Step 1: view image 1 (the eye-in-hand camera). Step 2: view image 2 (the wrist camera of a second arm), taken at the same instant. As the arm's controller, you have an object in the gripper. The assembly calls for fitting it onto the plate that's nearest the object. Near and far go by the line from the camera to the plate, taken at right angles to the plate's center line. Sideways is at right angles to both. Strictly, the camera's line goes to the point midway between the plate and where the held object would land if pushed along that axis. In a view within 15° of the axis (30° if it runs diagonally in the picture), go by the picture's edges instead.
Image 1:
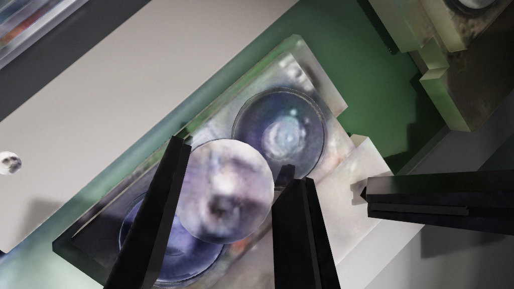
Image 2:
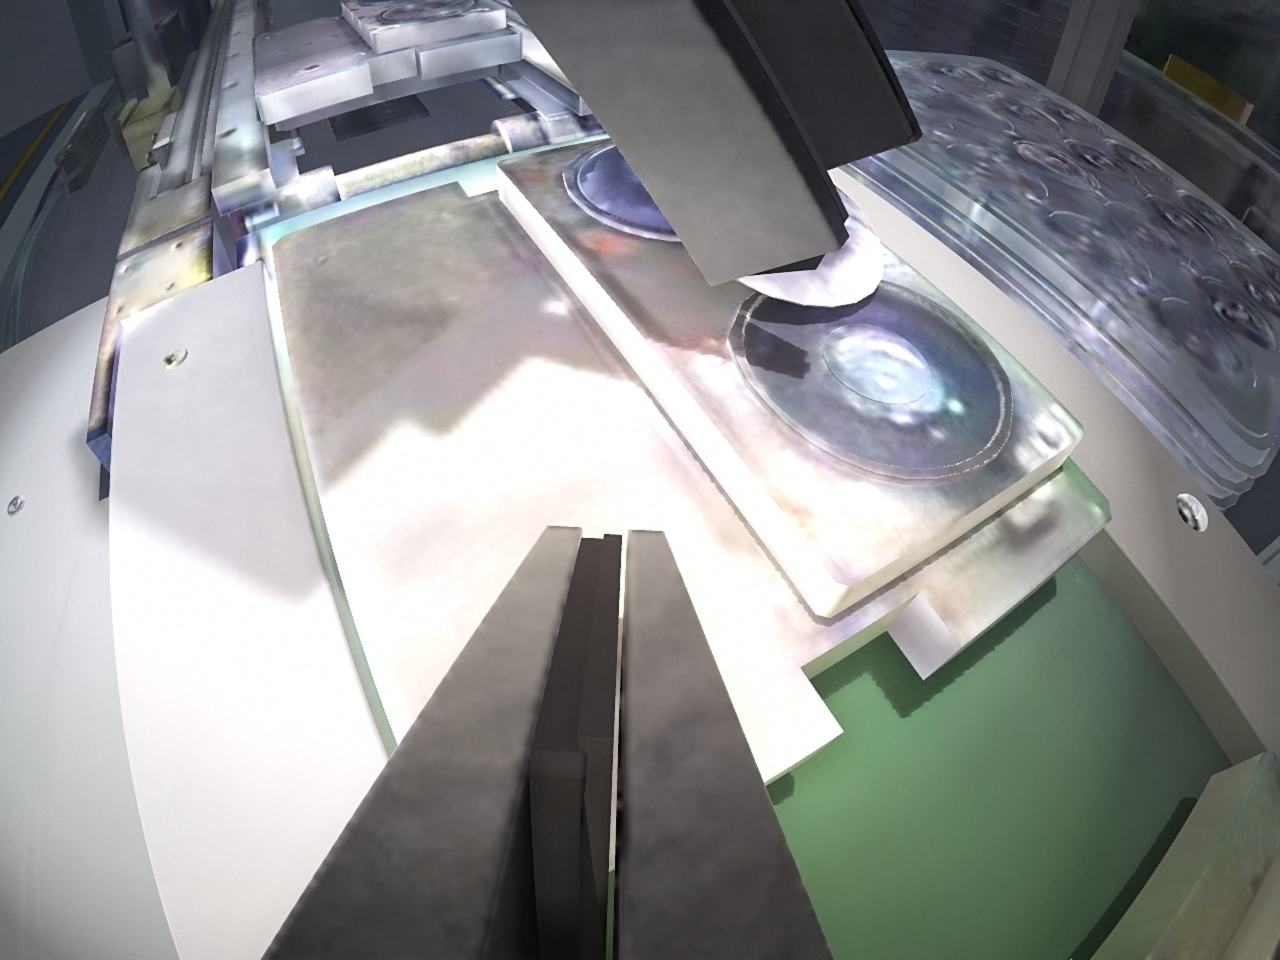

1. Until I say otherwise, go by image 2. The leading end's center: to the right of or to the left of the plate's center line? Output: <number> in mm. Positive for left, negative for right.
-2.1
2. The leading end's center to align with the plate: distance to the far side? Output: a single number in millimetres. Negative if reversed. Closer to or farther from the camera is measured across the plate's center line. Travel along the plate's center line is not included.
-3.1
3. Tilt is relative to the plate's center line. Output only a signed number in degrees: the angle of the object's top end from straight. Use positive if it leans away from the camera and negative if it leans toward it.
-7
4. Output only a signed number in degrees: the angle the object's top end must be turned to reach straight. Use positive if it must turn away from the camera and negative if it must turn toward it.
7
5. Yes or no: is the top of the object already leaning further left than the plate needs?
no
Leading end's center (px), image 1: (227, 190)
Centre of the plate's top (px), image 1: (231, 189)
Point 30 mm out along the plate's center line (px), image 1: (244, 217)
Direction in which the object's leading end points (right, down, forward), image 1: [-0.37, 0.07, 0.93]
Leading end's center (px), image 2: (778, 217)
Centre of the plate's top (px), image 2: (759, 256)
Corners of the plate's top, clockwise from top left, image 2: (492, 158), (714, 119), (1092, 428), (844, 590)
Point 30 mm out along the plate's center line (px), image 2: (786, 112)
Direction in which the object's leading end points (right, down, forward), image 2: [-0.23, 0.44, 0.87]
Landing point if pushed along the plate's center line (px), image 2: (771, 250)
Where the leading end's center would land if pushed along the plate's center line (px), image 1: (224, 185)
